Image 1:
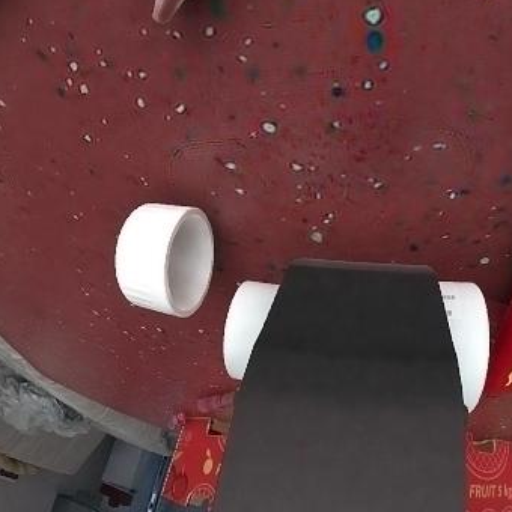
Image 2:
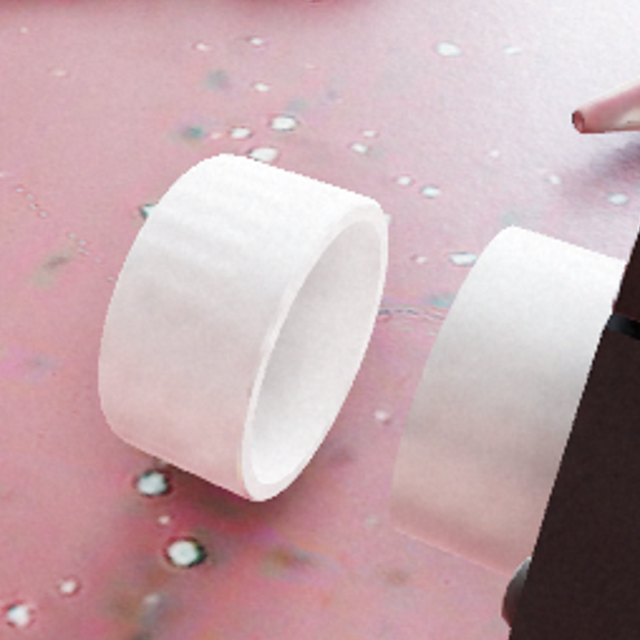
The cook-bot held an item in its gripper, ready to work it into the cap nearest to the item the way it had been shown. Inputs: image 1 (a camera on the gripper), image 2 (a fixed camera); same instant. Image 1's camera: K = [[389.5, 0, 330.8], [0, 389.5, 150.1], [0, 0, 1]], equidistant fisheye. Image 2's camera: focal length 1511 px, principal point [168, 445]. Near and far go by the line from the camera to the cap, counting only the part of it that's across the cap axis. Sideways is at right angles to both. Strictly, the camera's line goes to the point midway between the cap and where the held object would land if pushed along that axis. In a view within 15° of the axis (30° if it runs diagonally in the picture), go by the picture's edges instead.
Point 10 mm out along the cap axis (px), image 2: [415, 392]
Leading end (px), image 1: [243, 329]
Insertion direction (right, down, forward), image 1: [-0.99, -0.05, 0.12]
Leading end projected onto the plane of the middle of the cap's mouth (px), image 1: [185, 318]
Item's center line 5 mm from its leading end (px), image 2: [517, 403]
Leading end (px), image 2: [458, 381]
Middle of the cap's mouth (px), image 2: [318, 354]

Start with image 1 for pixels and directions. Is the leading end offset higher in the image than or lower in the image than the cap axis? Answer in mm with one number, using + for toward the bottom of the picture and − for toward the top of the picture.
15.4

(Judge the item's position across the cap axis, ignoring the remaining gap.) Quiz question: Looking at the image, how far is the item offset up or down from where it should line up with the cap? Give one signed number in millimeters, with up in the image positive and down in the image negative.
-15.4 mm

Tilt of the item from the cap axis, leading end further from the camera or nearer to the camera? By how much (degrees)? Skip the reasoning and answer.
Further, 0.9°
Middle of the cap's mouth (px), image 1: [191, 263]
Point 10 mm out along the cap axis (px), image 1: [225, 268]
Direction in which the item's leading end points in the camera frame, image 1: [-0.99, -0.05, 0.14]
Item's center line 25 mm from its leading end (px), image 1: [340, 343]
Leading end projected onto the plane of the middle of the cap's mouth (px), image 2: [278, 311]

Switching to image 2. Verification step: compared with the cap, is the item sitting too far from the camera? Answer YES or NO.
NO
